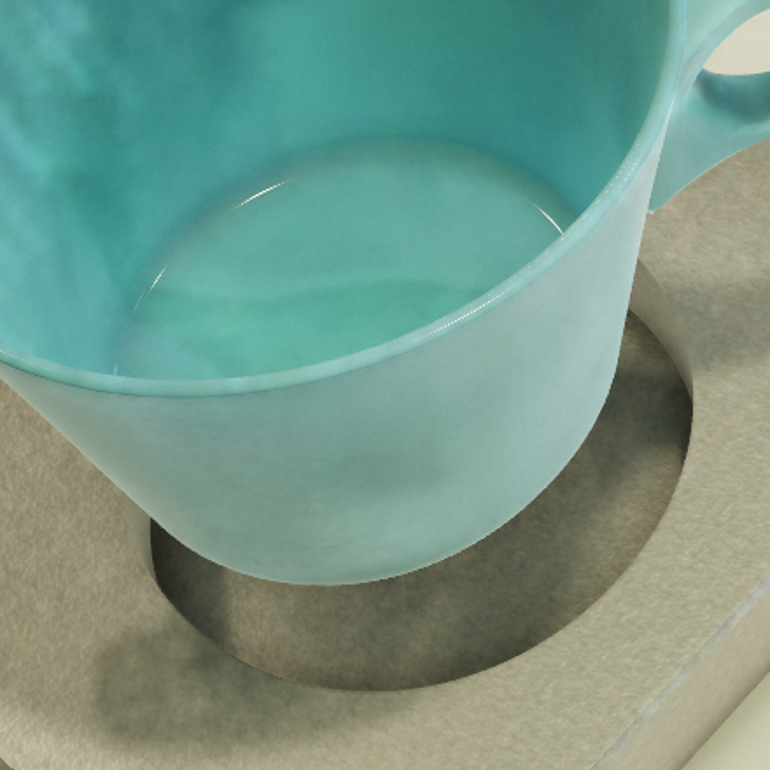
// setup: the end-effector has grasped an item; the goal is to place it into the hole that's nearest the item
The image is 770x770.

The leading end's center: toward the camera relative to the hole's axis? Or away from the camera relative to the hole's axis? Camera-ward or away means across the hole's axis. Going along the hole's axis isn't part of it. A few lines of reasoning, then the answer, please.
Leading end at (367, 366), hole at (406, 420)
Gap along the axis ≈ 12.3 mm
Pushed straight in, it lands at (382, 414)
Its miss has a component of 13.0 px away from the camera
Scale that way ≈ 6.39 px/mm
Offset = 13.0 / 6.39 = 2.0 mm
Final answer: away
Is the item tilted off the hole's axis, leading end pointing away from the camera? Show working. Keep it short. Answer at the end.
Leading end at (367, 366)
50 mm back along its center line: (294, 119)
If it were straight, that would be at (299, 141)
The difference has a component of 24.0 px away from the camera
At about 6.81 px/mm, that's 24.0 / 6.81 = 3.5 mm
Its top leans asin(3.5 / 50) = 4° that way, so its leading end points toward the camera
Final answer: no
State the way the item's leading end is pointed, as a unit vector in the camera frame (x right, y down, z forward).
[0.15, 0.61, 0.78]
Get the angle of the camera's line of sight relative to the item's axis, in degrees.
37 deg
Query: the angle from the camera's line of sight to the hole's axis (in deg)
32 deg
